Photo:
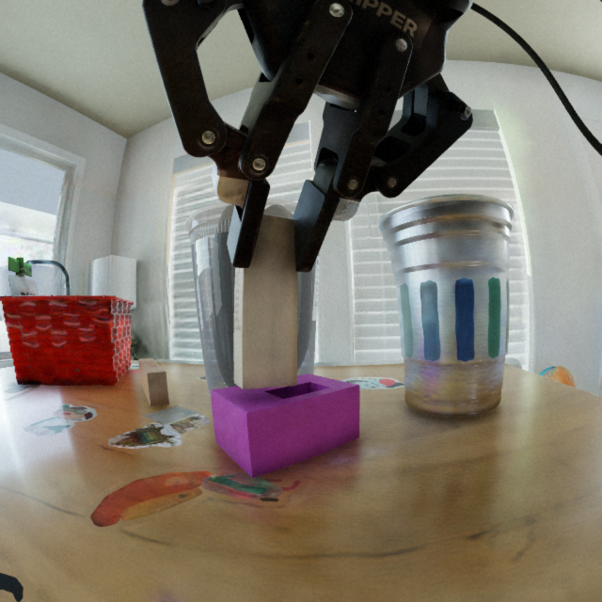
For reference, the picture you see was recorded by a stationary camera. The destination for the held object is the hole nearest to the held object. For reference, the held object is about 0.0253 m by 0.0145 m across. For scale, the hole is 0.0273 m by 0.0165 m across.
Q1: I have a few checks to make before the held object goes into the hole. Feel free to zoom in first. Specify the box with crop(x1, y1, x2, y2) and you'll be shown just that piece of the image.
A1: crop(120, 200, 450, 530)
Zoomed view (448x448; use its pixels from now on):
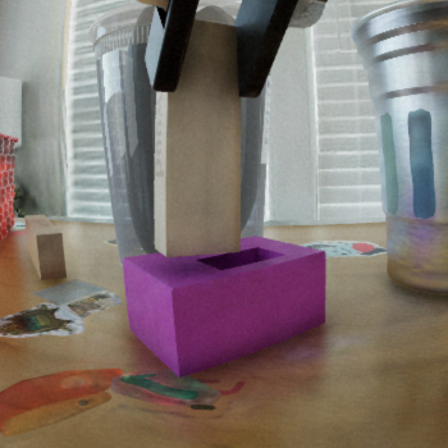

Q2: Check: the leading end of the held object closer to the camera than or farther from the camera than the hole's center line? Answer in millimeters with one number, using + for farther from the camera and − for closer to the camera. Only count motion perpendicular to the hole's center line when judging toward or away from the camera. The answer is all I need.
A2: -6

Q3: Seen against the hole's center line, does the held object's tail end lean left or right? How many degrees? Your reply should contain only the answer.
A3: right, 2 deg

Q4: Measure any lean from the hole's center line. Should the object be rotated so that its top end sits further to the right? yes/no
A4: no

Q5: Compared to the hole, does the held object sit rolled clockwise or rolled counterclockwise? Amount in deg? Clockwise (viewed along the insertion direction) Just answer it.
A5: clockwise, 9 deg

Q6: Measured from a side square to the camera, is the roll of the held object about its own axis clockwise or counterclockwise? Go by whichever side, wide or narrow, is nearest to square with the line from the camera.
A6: counterclockwise

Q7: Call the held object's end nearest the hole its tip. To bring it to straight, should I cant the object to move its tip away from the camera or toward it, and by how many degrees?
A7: Tip away from the camera, 3°

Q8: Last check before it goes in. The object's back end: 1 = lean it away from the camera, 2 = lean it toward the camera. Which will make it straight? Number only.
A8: 2
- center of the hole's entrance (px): x=241, y=257
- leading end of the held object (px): x=197, y=251
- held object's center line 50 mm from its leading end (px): x=197, y=100
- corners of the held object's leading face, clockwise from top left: x=154, y=249, x=222, y=245, x=241, y=252, x=166, y=258
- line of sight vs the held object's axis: 79 deg
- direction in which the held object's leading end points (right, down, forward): [0.00, 1.00, -0.09]
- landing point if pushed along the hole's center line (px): x=197, y=264
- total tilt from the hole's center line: 4 deg
